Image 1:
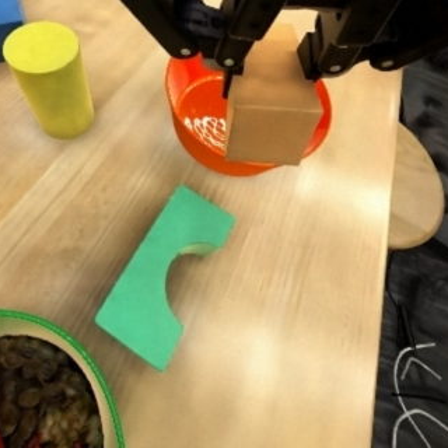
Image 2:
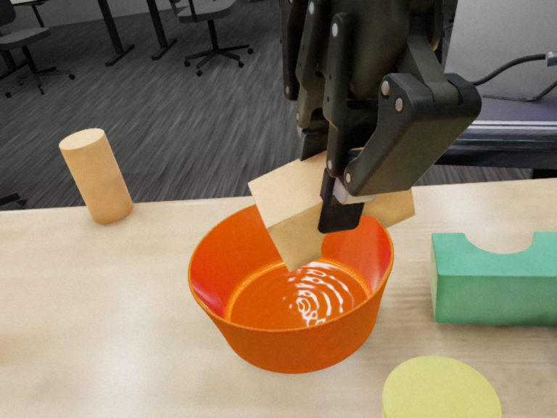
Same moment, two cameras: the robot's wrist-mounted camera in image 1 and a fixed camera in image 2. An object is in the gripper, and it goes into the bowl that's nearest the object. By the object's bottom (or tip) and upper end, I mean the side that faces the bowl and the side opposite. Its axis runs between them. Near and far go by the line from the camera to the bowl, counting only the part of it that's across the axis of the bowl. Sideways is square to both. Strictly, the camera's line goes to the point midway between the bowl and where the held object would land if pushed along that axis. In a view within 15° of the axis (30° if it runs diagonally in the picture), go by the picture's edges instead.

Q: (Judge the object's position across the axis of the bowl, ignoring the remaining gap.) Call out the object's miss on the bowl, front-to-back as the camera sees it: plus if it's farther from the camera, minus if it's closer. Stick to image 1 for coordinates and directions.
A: -29.9 mm
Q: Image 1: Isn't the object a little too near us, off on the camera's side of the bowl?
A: Yes
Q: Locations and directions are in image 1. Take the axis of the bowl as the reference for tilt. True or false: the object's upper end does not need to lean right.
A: false
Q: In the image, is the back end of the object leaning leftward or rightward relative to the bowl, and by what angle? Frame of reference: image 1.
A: Leftward, 13°
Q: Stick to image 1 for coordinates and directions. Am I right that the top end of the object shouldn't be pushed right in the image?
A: No
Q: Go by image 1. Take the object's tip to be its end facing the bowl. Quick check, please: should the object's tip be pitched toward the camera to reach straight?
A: No
